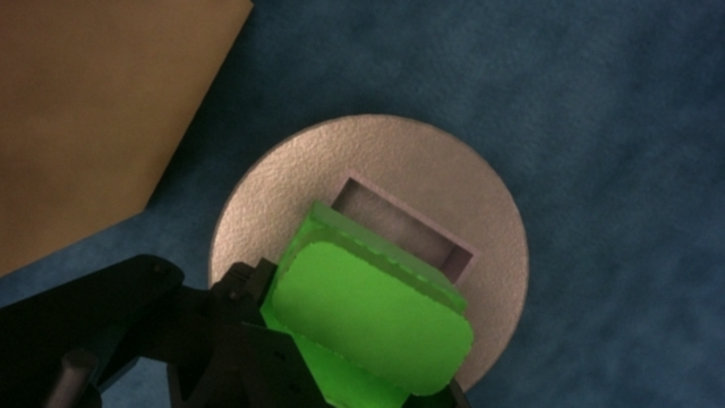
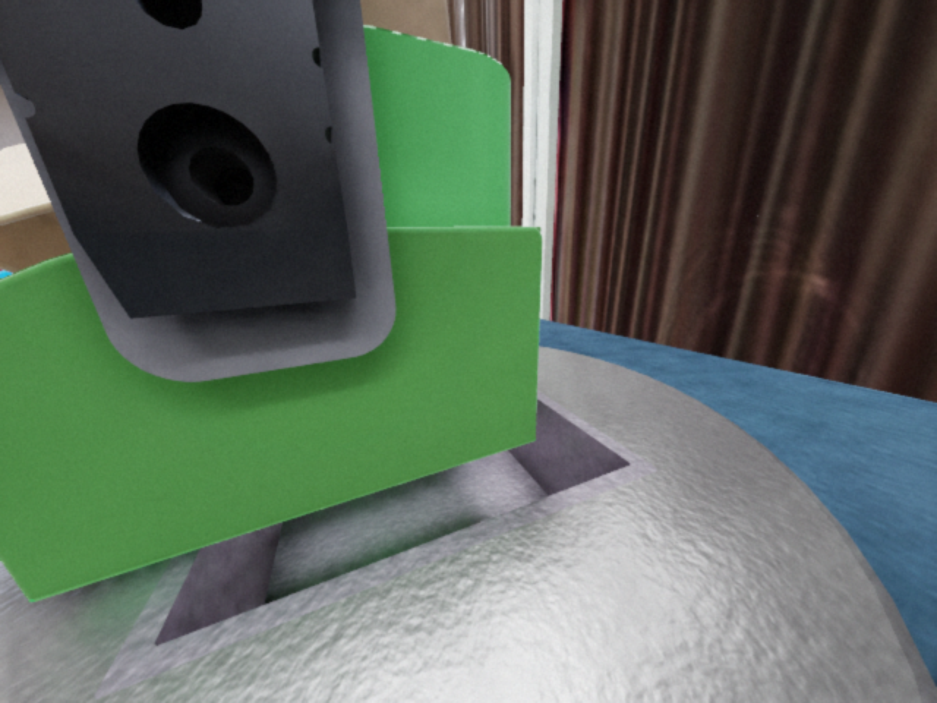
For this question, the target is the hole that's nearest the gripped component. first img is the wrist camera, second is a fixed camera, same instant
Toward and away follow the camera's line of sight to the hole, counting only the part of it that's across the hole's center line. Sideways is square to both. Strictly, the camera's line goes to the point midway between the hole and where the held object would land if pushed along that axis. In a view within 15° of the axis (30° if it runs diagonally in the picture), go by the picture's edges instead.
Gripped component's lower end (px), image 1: (341, 299)
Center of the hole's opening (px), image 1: (372, 278)
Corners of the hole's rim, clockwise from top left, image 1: (349, 176), (473, 254), (394, 373), (269, 303)
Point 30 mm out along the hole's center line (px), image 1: (380, 304)
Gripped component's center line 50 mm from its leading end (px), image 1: (347, 358)
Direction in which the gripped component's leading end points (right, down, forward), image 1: [-0.08, -0.15, 0.99]
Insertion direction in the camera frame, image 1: [-0.07, -0.14, 0.99]
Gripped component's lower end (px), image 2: (342, 406)
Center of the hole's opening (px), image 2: (409, 420)
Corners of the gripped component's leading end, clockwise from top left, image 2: (220, 384), (432, 349), (537, 442), (26, 607)
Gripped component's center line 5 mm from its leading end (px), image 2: (339, 386)
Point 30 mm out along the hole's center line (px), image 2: (393, 286)
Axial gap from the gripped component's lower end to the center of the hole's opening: 3 mm
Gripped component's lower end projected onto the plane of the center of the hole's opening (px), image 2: (345, 419)
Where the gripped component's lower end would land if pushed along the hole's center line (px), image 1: (341, 296)
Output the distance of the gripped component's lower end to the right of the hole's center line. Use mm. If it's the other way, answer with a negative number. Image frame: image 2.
-14
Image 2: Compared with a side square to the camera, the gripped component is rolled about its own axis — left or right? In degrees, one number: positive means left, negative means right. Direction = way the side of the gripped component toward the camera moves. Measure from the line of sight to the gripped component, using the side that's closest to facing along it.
2.0
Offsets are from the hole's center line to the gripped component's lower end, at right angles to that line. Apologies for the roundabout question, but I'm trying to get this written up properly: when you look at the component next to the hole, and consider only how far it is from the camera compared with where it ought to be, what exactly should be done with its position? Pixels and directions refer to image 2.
Move it closer to the camera
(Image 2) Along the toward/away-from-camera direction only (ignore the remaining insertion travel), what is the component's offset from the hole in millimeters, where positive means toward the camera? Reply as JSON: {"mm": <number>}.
{"mm": -7}
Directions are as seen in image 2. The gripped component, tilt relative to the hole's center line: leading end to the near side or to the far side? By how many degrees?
Far side, 0.7 degrees
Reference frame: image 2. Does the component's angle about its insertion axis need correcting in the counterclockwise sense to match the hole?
No.
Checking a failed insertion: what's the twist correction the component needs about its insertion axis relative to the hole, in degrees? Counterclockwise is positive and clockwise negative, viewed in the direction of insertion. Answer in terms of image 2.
-1.5°
